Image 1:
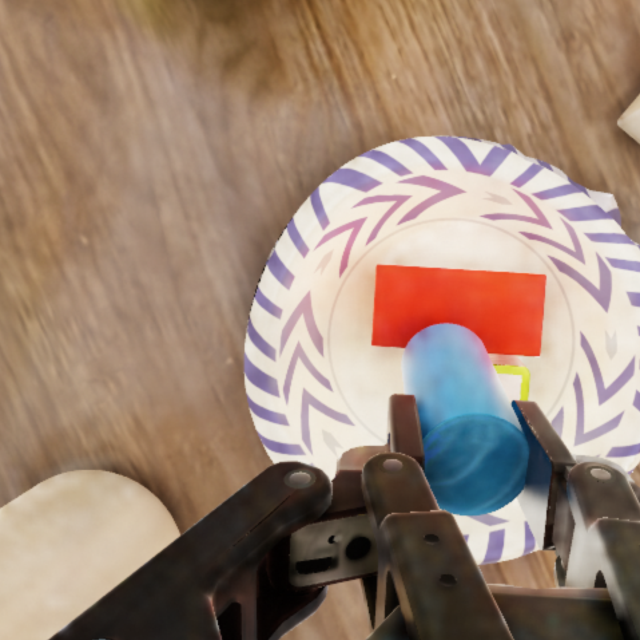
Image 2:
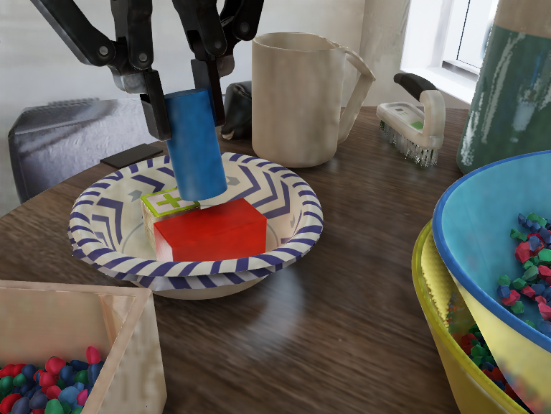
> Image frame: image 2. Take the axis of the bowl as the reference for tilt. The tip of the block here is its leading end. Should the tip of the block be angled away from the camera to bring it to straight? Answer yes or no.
yes
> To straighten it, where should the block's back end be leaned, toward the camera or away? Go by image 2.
It should be leaned toward the camera.
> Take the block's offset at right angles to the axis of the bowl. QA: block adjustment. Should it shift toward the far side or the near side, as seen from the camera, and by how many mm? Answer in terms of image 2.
Near side, 2 mm
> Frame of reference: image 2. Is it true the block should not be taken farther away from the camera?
Yes
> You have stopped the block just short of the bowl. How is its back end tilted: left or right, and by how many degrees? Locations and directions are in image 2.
Left, 9.3°
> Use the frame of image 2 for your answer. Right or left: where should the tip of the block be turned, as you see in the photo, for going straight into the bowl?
left
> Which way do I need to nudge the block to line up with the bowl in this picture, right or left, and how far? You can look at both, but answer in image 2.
Left, 2 mm
